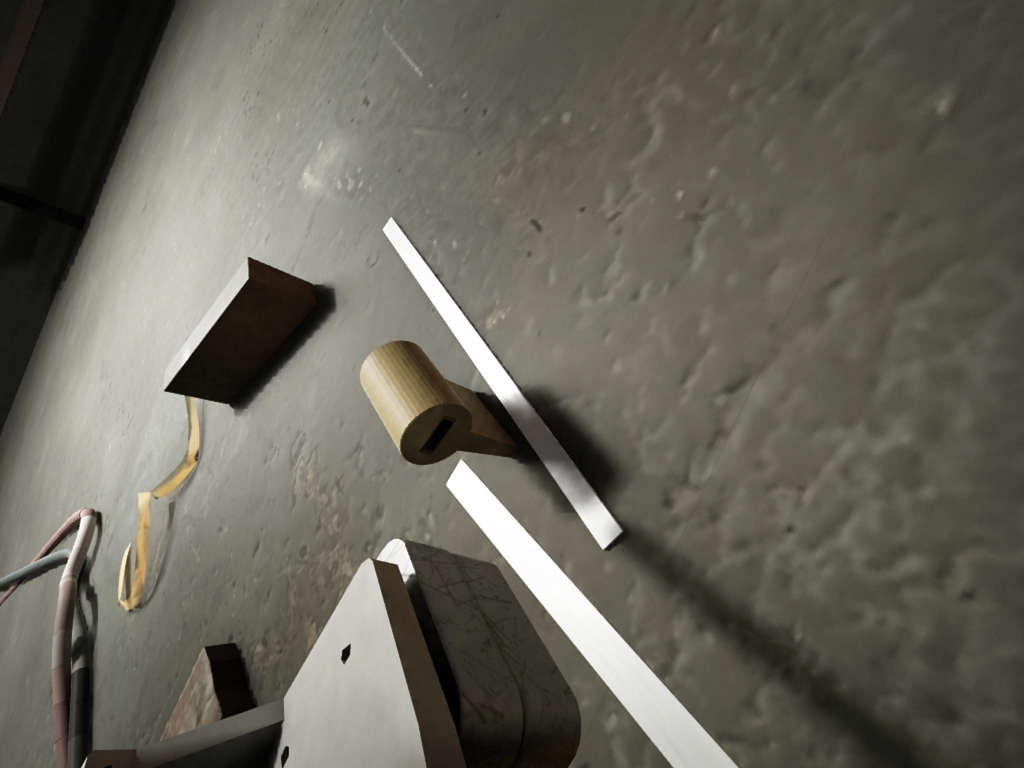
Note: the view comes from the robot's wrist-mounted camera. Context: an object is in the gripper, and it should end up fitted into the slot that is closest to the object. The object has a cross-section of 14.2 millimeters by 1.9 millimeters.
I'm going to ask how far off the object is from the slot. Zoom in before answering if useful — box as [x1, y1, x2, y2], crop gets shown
[360, 400, 520, 560]
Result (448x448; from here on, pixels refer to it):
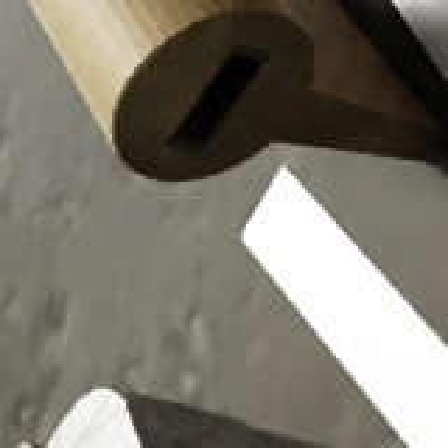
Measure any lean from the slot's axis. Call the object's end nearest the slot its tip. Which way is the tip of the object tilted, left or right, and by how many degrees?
Left, 5 degrees
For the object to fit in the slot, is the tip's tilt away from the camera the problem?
Yes
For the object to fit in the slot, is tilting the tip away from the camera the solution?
No
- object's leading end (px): [266, 203]
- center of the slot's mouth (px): [218, 99]
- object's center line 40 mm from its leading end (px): [395, 354]
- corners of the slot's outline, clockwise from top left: [233, 53], [263, 61], [203, 144], [172, 138]
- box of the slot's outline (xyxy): [172, 53, 263, 144]
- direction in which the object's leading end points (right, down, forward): [-0.55, -0.42, 0.73]
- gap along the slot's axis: 24.7 mm
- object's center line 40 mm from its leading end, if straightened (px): [387, 389]
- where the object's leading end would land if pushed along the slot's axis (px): [204, 108]
